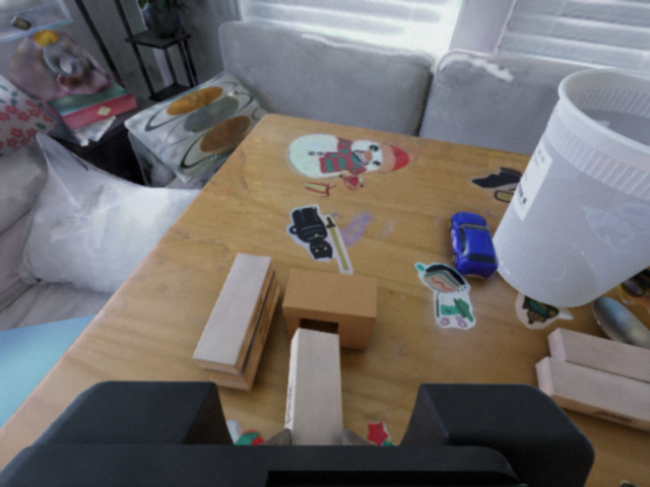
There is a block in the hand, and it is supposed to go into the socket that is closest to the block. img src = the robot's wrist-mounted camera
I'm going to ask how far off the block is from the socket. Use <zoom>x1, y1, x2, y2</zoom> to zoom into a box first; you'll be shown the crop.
<zoom>170, 250, 400, 480</zoom>
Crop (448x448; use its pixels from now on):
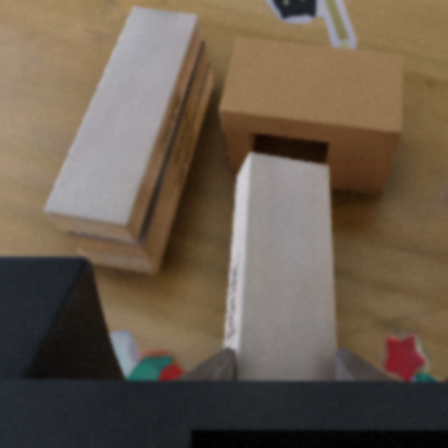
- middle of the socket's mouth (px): [288, 148]
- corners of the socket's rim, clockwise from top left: [249, 132], [329, 142], [326, 164], [251, 154]
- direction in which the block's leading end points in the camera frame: [-0.01, -0.69, 0.72]
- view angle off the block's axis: 60°
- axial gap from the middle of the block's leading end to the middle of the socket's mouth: 14 mm
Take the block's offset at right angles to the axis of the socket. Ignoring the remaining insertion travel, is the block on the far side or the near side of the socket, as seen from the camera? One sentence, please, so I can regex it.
It is on the near side.
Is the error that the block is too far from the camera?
No
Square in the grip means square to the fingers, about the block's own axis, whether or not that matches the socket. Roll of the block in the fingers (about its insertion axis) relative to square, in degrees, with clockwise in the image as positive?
18°
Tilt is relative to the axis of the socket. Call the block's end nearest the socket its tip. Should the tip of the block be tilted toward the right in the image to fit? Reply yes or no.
yes
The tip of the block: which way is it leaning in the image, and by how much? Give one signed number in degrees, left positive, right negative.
7°
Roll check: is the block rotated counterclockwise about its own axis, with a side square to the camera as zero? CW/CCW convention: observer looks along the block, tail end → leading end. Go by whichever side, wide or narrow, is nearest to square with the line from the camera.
no
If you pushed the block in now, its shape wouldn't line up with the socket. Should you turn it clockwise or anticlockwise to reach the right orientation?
Turn it anticlockwise.
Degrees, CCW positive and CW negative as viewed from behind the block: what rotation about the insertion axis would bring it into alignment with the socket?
18°
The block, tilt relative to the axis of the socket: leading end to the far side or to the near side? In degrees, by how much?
6° to the far side
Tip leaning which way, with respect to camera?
Away from the camera.
